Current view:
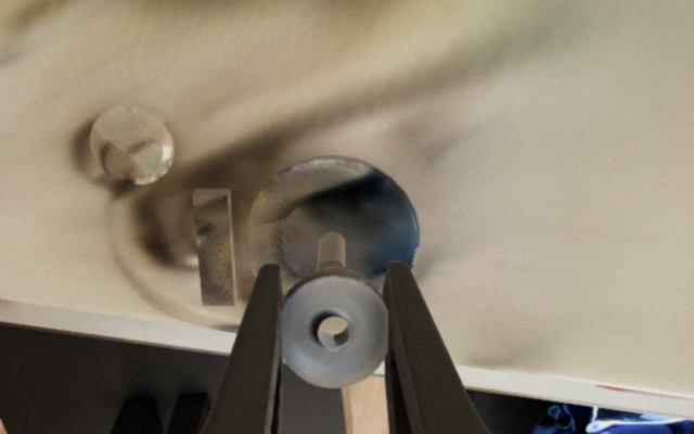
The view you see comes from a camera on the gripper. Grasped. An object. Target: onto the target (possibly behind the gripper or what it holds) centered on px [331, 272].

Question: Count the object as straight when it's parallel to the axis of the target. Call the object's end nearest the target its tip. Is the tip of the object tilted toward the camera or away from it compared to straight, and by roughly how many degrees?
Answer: Away from the camera, 18°
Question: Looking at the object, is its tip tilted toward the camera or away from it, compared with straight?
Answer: away
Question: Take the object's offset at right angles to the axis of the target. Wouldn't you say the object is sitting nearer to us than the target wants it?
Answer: No
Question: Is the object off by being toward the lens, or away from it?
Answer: Away from the lens, 8 mm.
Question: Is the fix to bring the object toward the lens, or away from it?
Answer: Toward the lens, 8 mm.
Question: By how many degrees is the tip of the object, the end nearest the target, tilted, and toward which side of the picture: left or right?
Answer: 2° to the left
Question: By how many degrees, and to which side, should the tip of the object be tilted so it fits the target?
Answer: 2° to the right
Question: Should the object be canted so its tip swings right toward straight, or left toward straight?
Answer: Right
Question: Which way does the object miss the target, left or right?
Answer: right
